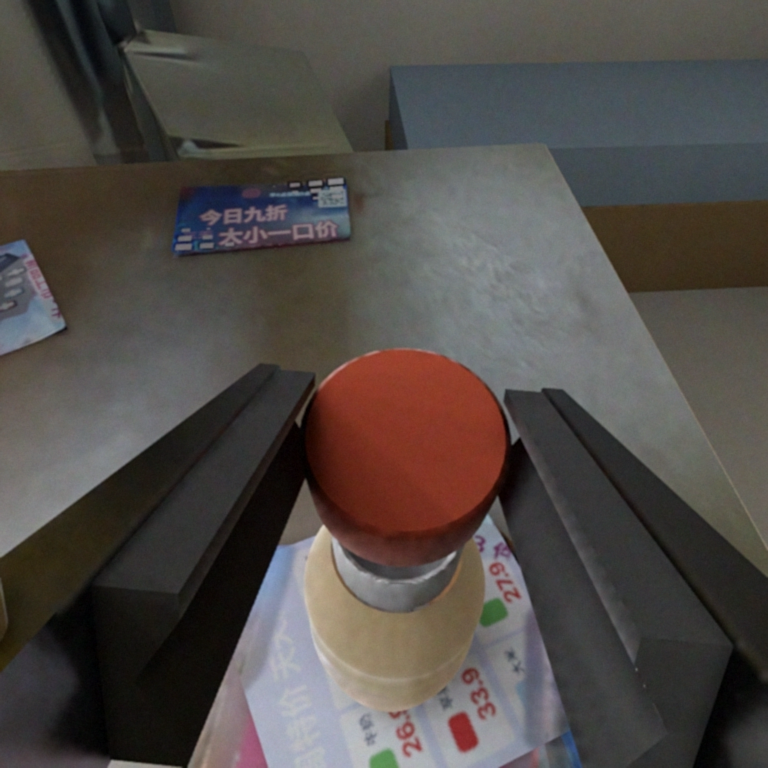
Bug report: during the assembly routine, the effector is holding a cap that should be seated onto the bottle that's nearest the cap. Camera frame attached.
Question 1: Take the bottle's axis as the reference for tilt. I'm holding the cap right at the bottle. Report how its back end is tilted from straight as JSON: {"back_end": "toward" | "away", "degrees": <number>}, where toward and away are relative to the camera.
{"back_end": "toward", "degrees": 8}
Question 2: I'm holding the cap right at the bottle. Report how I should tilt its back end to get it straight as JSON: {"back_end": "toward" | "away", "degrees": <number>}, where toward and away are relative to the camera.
{"back_end": "away", "degrees": 8}
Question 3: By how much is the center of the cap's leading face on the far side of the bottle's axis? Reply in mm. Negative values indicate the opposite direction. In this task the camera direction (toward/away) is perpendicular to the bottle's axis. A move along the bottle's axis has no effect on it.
-2.1
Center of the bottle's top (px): (399, 518)
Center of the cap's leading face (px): (401, 472)
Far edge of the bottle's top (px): (403, 458)
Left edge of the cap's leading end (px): (310, 464)
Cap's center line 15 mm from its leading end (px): (404, 442)
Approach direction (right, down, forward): [-0.01, 0.63, 0.78]
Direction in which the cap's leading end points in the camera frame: [-0.01, 0.52, 0.85]
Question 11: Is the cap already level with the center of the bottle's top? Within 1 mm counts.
No
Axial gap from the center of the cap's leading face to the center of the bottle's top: 27.7 mm
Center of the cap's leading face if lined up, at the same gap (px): (403, 463)
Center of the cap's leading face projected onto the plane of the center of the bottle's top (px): (397, 525)
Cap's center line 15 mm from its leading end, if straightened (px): (404, 433)
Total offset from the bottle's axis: 2.1 mm
